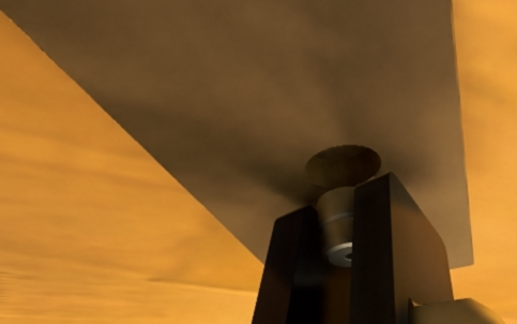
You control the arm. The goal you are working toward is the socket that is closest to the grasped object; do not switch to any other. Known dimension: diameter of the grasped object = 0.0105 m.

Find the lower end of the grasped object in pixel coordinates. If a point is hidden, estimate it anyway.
x=345, y=200

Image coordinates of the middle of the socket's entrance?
x=343, y=167

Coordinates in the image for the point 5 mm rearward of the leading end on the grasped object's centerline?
x=348, y=225

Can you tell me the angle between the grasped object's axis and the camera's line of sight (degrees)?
60°

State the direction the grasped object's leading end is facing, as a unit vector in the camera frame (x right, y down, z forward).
[-0.09, -0.80, 0.59]

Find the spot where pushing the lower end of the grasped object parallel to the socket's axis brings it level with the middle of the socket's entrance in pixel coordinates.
x=342, y=182

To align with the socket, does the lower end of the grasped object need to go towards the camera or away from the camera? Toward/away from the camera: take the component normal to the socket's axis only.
towards
